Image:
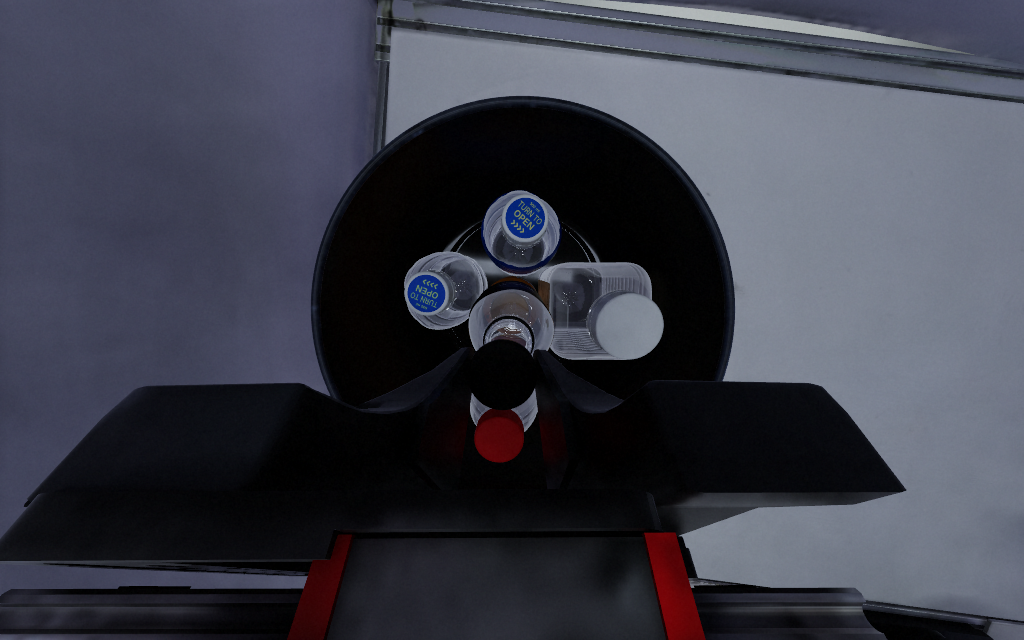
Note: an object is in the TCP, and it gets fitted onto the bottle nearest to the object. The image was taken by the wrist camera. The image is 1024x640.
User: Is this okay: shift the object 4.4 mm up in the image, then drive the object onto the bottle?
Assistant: No. Swing the object's tail end 12° down in the image, pivoting on its leading end. Then make that move, and guide it straight on.
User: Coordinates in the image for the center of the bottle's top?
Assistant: [507, 346]
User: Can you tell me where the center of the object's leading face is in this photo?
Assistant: [503, 372]
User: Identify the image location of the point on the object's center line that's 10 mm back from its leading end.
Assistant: [502, 374]
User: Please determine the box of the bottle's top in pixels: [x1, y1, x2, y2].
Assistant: [485, 324, 530, 367]
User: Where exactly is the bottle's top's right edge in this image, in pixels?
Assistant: [530, 346]
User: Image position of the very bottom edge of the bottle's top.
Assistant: [507, 367]
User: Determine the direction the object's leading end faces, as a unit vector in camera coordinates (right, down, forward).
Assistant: [0.00, 0.06, 1.00]
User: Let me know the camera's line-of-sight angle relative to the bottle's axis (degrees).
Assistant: 13°
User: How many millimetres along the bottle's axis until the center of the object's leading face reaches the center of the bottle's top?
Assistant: Unclear from nearly end-on: probably 17 to 36 mm. A side view would help.
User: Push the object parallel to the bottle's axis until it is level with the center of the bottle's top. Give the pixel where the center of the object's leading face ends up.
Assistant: [506, 353]
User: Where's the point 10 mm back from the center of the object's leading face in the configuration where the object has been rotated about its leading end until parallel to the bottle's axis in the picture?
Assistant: [501, 379]
